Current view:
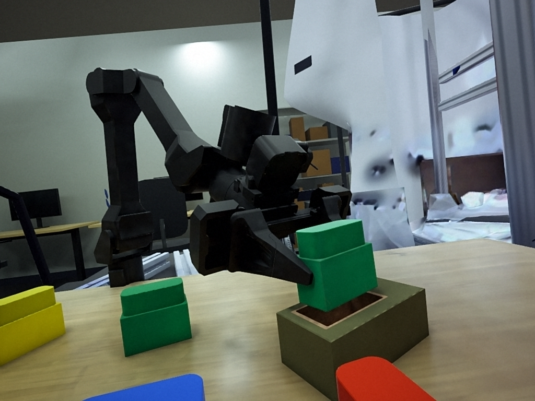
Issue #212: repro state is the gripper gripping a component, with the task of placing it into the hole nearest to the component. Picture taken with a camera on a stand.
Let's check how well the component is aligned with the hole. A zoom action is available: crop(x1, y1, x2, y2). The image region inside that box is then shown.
crop(240, 180, 410, 350)
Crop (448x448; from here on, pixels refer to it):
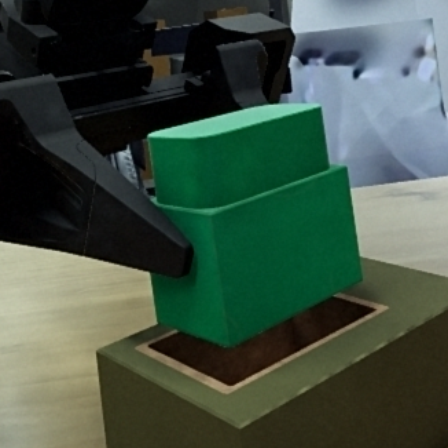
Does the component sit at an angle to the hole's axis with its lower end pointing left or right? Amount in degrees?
right, 2 deg
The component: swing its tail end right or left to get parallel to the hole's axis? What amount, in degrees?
right, 2 deg
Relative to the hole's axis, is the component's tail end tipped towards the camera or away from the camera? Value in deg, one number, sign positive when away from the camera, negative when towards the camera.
1
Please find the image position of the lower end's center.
(262, 300)
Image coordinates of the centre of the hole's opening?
(264, 327)
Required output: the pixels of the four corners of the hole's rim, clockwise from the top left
(145, 346), (289, 282), (378, 309), (230, 387)
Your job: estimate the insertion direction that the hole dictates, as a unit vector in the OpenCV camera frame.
[0.11, 0.99, 0.05]
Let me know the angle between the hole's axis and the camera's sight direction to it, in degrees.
66 deg
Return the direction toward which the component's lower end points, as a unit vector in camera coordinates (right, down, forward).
[0.14, 0.99, 0.01]
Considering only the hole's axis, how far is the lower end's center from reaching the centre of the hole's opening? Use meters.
0.0090 m
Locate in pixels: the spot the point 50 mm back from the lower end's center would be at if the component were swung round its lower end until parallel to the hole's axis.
(246, 145)
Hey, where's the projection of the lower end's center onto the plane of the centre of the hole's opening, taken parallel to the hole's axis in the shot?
(265, 328)
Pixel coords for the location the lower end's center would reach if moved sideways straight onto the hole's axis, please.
(261, 300)
